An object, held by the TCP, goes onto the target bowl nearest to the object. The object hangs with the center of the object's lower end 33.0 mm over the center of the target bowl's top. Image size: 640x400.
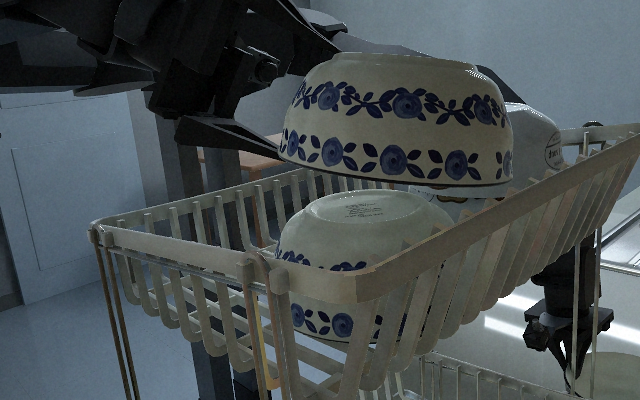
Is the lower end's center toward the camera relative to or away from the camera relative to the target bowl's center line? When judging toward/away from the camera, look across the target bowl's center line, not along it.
toward
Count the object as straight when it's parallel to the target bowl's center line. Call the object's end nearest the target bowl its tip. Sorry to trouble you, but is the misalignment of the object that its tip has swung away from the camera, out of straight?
No
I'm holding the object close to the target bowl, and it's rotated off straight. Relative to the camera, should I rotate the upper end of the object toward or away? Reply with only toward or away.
toward
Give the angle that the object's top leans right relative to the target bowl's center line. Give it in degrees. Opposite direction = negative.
+9
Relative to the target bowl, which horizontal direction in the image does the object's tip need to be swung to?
Right
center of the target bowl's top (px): (365, 204)
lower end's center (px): (392, 164)
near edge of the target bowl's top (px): (364, 224)
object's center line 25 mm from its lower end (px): (396, 127)
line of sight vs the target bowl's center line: 74 degrees
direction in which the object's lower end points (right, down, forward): [-0.09, 0.97, 0.21]
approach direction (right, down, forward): [0.08, 0.96, 0.27]
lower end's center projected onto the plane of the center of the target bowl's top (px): (394, 211)
